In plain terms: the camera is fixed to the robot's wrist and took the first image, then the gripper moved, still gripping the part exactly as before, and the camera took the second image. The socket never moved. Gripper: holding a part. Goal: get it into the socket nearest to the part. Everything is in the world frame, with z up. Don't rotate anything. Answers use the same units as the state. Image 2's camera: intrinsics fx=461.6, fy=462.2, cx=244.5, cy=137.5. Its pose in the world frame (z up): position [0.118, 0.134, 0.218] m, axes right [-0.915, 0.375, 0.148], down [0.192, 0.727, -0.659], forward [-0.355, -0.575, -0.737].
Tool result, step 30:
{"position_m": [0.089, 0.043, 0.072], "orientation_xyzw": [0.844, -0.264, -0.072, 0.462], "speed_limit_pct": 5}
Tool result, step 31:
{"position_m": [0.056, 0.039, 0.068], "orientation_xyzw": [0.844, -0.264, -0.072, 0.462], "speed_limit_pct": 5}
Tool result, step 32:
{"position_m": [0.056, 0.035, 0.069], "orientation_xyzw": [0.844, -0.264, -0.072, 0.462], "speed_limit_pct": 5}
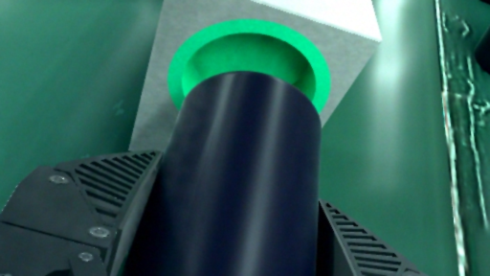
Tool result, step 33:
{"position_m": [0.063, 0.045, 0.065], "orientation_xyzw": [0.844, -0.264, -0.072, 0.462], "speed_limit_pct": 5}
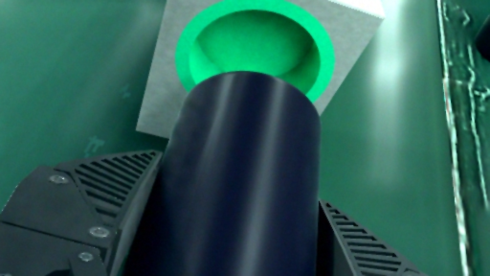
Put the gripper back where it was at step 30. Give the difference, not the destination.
[0.026, -0.002, 0.007]
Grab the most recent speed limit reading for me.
5%
